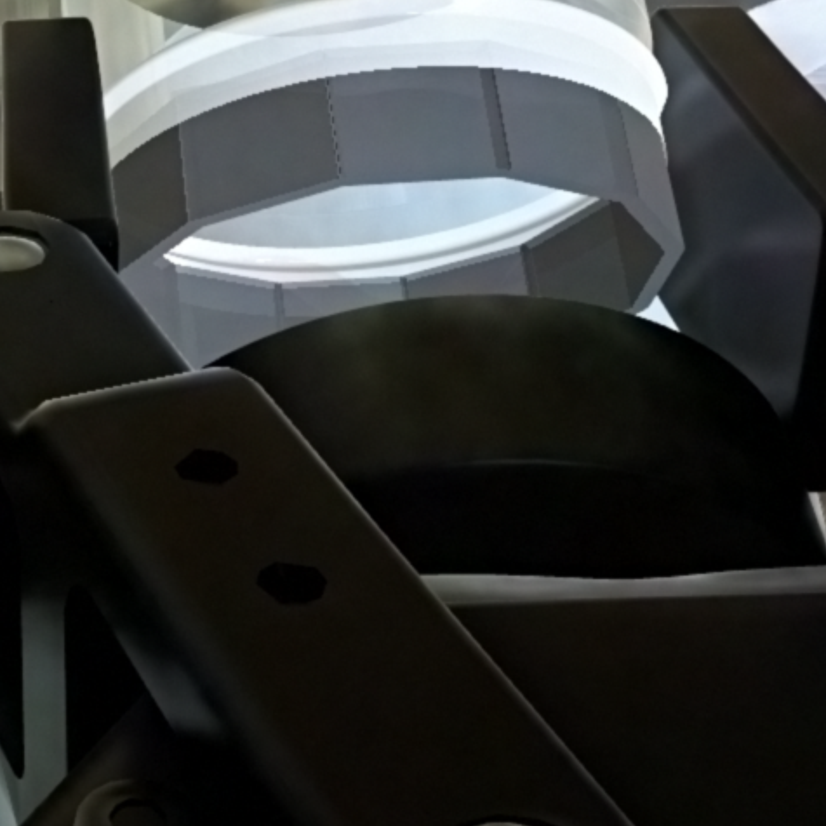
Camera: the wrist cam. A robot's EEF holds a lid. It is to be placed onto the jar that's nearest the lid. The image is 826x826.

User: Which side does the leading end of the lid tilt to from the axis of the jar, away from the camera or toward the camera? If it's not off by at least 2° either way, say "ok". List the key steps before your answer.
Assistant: If it were straight, the lid would be seen about 75° from end-on
It's seen about 55° from end-on
Its rear end leans 75 - 55 = 20° toward the camera, so its leading end points away from the camera
Answer: away
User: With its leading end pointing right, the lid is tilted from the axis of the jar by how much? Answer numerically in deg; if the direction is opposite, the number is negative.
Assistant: -2
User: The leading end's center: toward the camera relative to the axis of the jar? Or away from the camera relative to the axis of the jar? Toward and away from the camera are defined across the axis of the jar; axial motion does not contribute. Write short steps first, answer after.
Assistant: Leading end at [426, 536], jar at [384, 298]
Gap along the axis ≈ 20.2 mm
Pushed straight on, it lands at [384, 272]
Its miss has a component of 25.2 px toward the camera
Scale that way ≈ 4.98 px/mm
Offset = 25.2 / 4.98 = 5.1 mm
Answer: toward
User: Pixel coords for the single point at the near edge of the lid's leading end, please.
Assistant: [383, 300]
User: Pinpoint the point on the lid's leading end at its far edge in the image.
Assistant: [460, 725]
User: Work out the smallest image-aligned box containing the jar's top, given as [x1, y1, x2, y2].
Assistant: [103, 172, 676, 398]
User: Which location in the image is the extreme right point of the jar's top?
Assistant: [680, 257]
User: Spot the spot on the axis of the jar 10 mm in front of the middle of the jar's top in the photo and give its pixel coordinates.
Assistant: [404, 422]
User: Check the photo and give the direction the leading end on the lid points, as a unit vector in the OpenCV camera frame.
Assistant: [-0.02, -0.67, 0.75]
